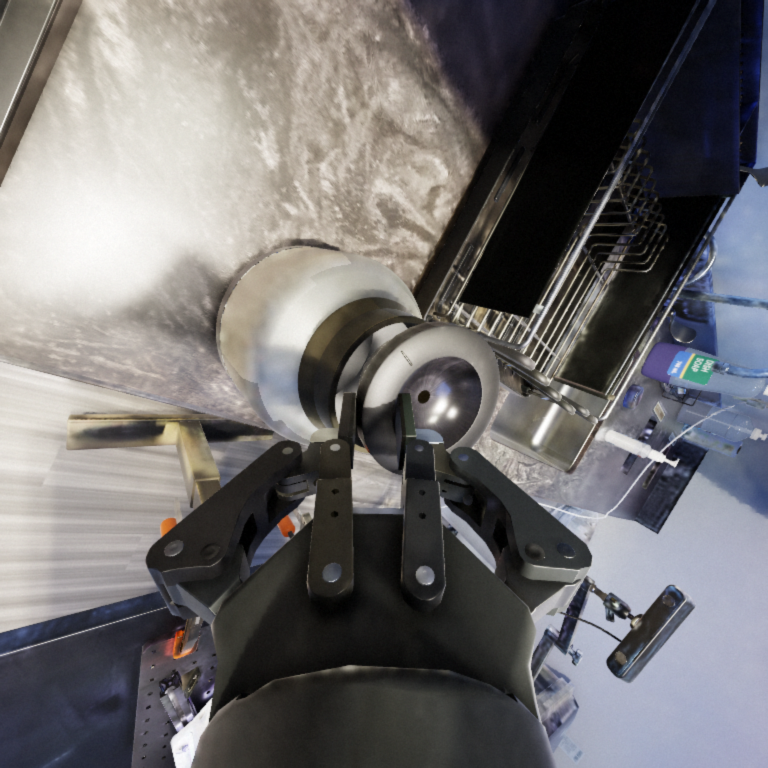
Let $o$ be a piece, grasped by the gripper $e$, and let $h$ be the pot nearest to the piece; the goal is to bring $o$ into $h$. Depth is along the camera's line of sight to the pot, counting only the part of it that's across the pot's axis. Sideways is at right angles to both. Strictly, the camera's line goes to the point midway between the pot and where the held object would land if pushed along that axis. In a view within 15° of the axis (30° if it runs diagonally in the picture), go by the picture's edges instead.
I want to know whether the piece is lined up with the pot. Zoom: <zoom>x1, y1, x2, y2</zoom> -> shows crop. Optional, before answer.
<zoom>220, 230, 530, 540</zoom>
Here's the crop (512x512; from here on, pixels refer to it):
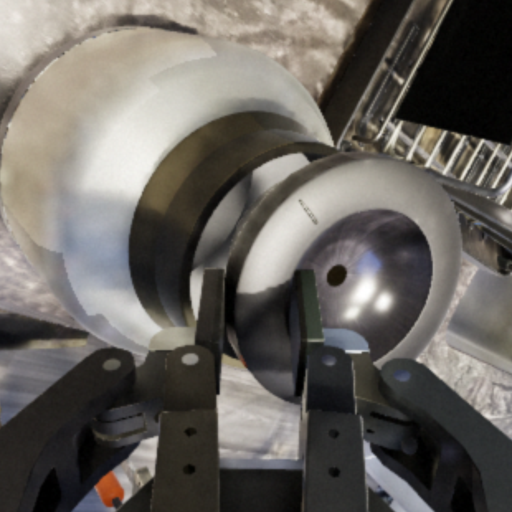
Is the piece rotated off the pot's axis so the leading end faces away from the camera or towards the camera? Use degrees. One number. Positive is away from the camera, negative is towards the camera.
+9
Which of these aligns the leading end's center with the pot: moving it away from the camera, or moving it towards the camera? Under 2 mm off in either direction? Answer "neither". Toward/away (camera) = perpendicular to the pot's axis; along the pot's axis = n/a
Away
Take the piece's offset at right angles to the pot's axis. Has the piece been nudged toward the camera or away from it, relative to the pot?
Toward it
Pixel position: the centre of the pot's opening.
x=290, y=262
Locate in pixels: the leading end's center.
x=302, y=252
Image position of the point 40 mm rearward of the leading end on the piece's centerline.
x=359, y=291
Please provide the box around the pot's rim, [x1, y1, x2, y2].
[190, 152, 371, 362]
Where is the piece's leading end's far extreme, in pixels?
x=354, y=284
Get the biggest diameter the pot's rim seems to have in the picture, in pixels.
224 px
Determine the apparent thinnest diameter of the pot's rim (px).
162 px
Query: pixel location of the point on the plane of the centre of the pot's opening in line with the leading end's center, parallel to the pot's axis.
x=291, y=245
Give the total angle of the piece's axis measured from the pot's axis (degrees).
9 degrees
